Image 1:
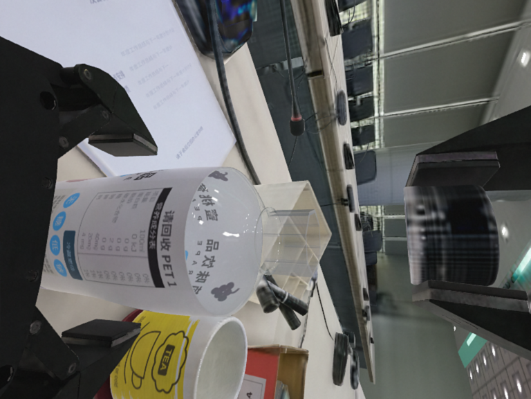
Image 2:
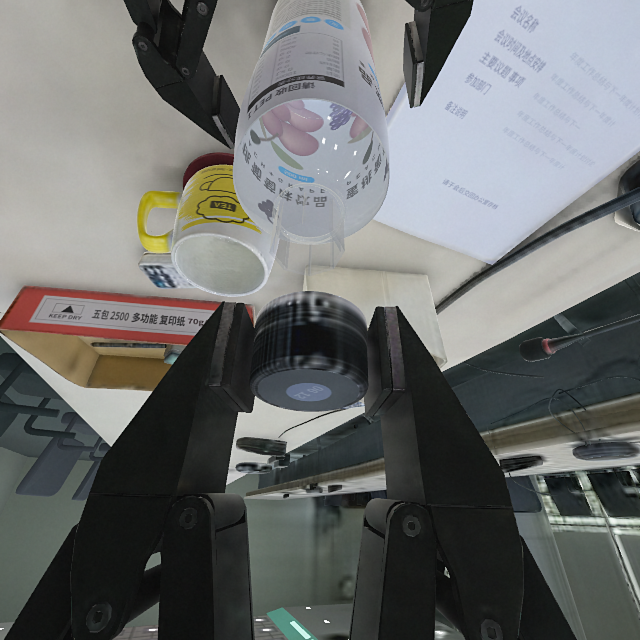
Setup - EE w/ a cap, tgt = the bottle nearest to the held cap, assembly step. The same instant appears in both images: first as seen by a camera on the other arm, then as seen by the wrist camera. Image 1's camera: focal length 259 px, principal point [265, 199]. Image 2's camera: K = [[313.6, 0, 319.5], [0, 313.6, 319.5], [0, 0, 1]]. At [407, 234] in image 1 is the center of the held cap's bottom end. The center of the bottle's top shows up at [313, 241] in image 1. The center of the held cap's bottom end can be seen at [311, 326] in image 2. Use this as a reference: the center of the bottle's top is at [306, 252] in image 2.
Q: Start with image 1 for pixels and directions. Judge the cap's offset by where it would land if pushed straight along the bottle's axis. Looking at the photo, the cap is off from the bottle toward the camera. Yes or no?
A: Yes
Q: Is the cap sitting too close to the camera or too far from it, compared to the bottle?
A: Too close
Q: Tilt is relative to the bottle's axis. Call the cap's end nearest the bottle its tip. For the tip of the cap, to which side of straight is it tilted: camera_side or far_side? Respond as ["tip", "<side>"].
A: ["tip", "far_side"]
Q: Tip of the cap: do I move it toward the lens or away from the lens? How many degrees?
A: Toward the lens, 5°
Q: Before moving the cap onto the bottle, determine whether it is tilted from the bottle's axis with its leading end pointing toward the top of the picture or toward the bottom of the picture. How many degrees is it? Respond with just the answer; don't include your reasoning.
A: 1 degree down
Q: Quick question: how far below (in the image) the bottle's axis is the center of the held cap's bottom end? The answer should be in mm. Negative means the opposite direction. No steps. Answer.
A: -3.3
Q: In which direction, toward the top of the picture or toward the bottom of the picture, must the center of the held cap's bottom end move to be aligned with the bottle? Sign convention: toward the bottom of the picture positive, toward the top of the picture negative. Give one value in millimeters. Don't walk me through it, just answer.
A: 3.3
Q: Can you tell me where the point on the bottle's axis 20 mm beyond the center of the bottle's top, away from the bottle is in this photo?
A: [369, 243]
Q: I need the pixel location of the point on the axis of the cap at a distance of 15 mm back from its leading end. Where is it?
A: [462, 234]
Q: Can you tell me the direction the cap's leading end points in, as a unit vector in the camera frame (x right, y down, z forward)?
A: [-0.89, 0.07, 0.46]
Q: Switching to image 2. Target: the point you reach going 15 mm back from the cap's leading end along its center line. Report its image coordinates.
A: [309, 373]
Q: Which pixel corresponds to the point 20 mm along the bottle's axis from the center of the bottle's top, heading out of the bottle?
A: [304, 298]
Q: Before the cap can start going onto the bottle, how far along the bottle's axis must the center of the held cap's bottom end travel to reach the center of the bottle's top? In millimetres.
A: 32.0 mm
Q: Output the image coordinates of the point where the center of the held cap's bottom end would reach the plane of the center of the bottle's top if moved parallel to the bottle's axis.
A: [314, 246]
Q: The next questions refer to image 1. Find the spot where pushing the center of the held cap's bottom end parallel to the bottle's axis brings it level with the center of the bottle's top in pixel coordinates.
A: [312, 233]
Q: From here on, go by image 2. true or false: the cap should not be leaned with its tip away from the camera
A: true
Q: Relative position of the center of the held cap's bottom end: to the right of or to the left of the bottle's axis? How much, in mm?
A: 2.5 mm right
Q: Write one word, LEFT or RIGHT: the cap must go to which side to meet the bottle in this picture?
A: LEFT
